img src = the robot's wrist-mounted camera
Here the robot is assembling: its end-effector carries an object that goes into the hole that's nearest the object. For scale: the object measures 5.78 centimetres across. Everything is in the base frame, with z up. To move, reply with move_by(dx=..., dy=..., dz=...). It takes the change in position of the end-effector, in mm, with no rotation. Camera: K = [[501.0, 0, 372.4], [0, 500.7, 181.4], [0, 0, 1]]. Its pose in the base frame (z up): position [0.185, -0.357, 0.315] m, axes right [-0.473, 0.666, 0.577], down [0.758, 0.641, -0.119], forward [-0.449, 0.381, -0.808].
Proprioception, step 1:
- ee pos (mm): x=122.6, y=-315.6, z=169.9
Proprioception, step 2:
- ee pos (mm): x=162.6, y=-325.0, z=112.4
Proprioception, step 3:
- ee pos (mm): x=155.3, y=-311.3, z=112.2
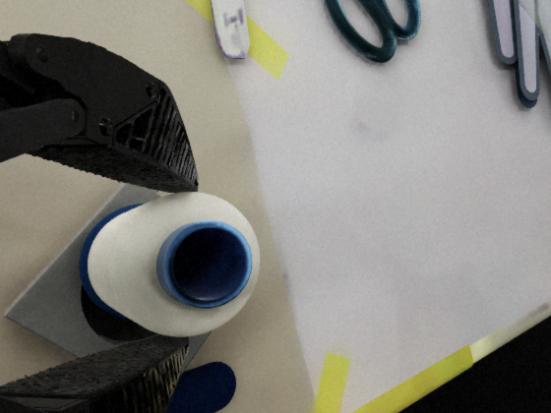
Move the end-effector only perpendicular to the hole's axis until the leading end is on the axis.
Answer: move_by(dx=10.3, dy=10.5, dz=0.0)

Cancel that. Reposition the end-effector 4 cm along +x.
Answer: move_by(dx=40.0, dy=0.0, dz=0.0)
